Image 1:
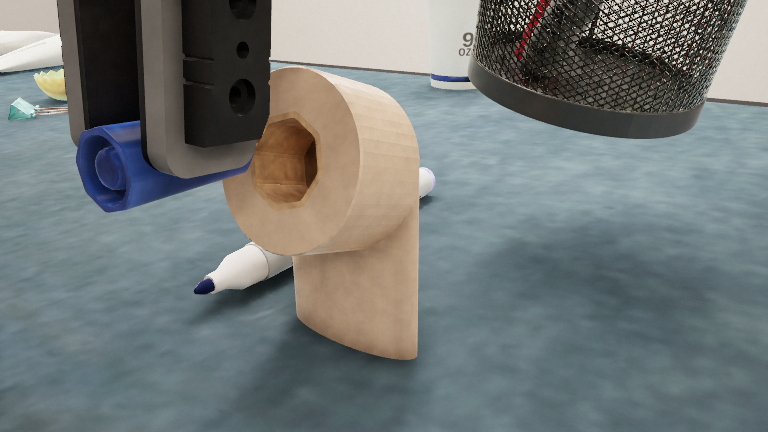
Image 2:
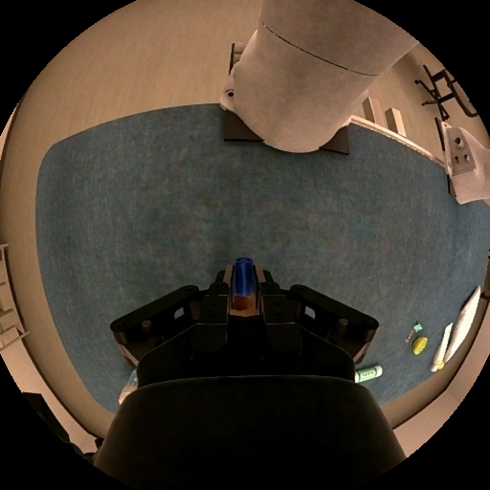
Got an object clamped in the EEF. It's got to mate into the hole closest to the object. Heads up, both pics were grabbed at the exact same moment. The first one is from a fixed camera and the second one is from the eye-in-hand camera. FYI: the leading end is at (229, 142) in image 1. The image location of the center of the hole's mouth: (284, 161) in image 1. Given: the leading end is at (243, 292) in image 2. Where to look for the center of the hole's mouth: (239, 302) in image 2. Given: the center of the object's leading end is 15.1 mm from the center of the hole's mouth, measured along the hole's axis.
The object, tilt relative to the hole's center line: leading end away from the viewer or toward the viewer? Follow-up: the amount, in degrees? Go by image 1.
2° away
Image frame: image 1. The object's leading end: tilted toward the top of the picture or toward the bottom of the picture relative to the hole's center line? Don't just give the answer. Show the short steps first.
Leading end at (229, 142)
30 mm back along its center line: (107, 169)
If it were straight, that would be at (101, 127)
The difference has a component of 41.7 px toward the bottom of the picture
At about 5.51 px/mm, that's 41.7 / 5.51 = 7.6 mm
Its rear end leans asin(7.6 / 30) = 15° that way, so its leading end points toward the top of the picture
=> up
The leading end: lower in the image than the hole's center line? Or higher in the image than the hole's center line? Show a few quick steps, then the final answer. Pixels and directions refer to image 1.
Leading end at (229, 142), hole at (284, 161)
Gap along the axis ≈ 15.1 mm
Pushed straight in, it lands at (276, 147)
Its miss has a component of 12.6 px toward the top of the picture
Scale that way ≈ 4.14 px/mm
Offset = 12.6 / 4.14 = 3.0 mm
=> higher
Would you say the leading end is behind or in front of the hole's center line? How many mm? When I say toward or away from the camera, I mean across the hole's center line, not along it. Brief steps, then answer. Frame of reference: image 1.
Image 1: leading end at (229, 142), hole at (284, 161)
Image 2: leading end at (243, 292), hole at (239, 302)
Let g be the gap along the axis, d the offset away from image 1's camera, and s the offset downward in image 1
s ≈ -3.0 mm
In image 1 it looks 12.5 mm out along the axis: 0.69 g + 0.73 d + 0.01 s = 12.5
In image 2 it looks 3.3 mm across the axis (right is positive): 0.99 d - 0.11 s = 3.3
Solving: g = 15.0 mm, d = 3.0 mm
=> 3.0 mm behind
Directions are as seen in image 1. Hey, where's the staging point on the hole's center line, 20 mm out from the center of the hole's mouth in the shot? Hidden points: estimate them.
(219, 155)
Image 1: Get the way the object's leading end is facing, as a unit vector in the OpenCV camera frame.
[0.53, -0.27, 0.80]
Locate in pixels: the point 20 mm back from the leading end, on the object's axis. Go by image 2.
(243, 272)
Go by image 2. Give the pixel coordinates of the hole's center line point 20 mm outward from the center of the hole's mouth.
(240, 286)
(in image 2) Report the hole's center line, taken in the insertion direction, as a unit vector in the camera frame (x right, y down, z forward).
[-0.06, 0.90, 0.43]
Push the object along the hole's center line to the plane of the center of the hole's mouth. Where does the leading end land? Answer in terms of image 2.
(242, 304)
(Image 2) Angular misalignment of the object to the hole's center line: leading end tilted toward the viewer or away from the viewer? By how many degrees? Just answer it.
14° toward
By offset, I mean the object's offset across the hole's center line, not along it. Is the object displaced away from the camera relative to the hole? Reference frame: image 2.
No
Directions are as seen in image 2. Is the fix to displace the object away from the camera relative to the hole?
Yes
